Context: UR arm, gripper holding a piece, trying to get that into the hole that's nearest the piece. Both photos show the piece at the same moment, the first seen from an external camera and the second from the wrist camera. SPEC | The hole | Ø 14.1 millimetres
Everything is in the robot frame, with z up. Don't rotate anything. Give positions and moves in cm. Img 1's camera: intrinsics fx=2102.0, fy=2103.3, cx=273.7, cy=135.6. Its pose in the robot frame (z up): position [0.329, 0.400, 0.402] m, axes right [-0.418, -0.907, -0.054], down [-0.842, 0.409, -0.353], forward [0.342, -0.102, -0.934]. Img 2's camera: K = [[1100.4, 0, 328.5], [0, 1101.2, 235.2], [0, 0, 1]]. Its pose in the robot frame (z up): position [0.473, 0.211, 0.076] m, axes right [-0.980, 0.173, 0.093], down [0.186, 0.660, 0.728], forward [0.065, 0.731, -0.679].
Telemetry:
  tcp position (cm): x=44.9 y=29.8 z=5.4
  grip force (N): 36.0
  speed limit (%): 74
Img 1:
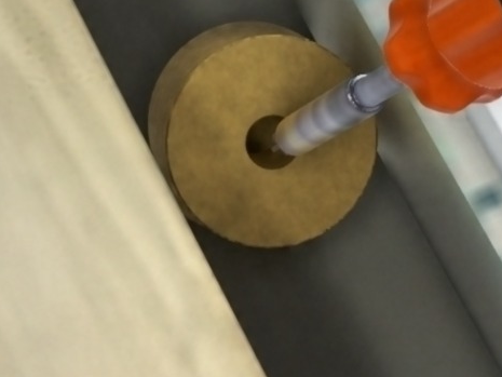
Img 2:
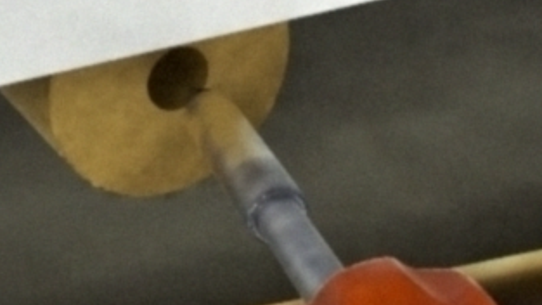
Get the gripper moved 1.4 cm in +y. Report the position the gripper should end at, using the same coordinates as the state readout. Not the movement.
x=44.9 y=31.2 z=5.4
